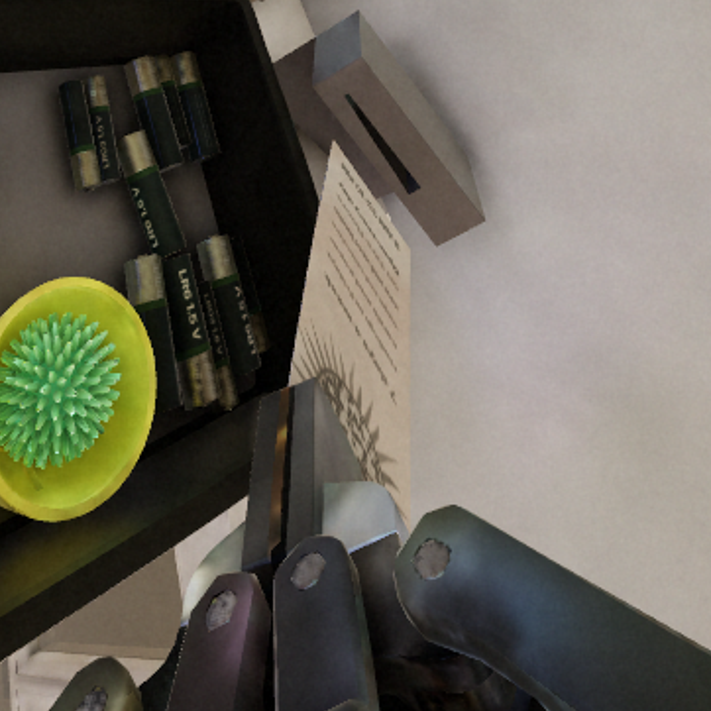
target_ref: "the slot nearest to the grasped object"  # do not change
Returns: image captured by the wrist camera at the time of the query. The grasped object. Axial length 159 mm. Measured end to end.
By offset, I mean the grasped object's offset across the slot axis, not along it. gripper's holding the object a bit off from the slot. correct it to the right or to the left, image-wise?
to the right
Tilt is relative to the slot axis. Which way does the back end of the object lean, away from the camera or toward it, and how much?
Toward the camera, 15 degrees.
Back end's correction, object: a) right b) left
a
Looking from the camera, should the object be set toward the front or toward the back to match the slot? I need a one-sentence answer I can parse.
It should be set toward the front.
